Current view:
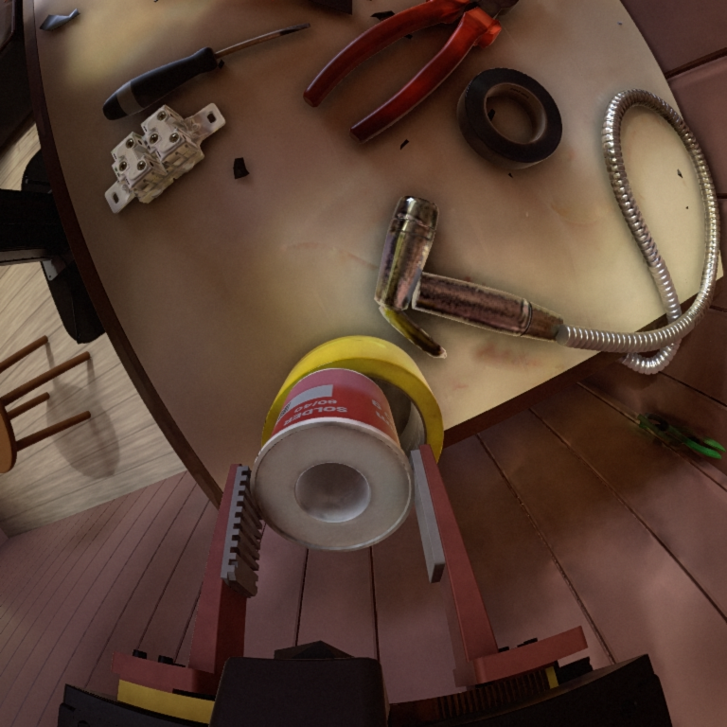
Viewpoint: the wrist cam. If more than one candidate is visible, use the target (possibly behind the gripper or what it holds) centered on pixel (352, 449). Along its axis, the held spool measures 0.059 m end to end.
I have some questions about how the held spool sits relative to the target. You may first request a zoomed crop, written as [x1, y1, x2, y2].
[180, 210, 550, 580]
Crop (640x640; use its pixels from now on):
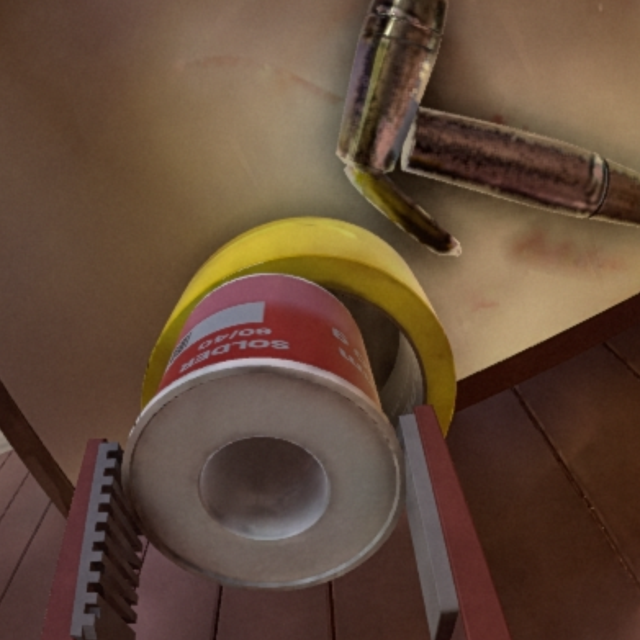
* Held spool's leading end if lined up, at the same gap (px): [297, 435]
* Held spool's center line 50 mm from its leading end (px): [264, 468]
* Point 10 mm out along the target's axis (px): [297, 431]
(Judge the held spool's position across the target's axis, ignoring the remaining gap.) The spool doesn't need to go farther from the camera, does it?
Yes, it does.
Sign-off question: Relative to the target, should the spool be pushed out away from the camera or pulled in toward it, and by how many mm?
Out away from the camera, 22.9 mm
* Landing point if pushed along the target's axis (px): [272, 345]
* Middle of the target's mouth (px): [298, 414]
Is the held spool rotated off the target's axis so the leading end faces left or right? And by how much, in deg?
Left, 1°
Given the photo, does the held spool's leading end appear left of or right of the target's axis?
Left
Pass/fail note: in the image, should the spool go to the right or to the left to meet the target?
To the right
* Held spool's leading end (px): [270, 362]
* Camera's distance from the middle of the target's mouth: 19.3 cm
